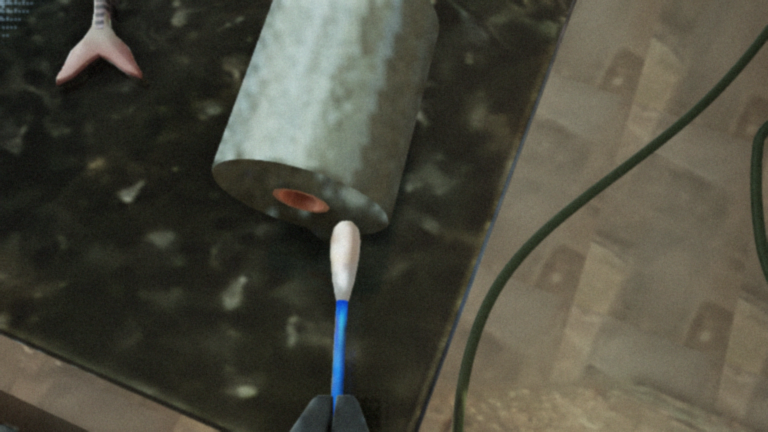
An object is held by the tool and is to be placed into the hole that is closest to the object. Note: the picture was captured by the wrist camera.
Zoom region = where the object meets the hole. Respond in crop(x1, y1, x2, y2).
crop(200, 110, 440, 350)
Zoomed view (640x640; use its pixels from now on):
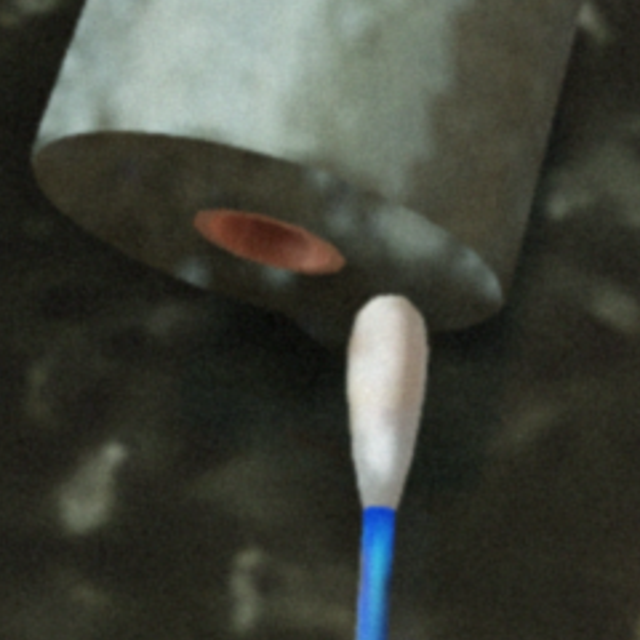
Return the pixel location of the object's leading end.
(391, 298)
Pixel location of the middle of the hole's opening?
(269, 242)
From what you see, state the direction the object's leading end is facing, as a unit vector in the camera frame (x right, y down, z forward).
[0.02, -0.92, 0.40]
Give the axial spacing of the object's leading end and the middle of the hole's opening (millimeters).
3
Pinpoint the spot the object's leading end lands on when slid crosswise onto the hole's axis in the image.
(258, 277)
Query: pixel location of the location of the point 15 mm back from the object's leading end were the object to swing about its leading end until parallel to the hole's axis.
(337, 488)
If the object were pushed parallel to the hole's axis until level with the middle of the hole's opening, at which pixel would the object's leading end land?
(401, 262)
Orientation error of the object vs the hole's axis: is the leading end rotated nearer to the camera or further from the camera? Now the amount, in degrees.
7° further
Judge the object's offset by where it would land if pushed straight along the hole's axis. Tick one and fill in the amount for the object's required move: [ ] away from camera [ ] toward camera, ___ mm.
Away from camera, 5 mm
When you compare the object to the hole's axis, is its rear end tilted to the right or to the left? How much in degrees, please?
11° right
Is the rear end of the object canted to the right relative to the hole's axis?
Yes
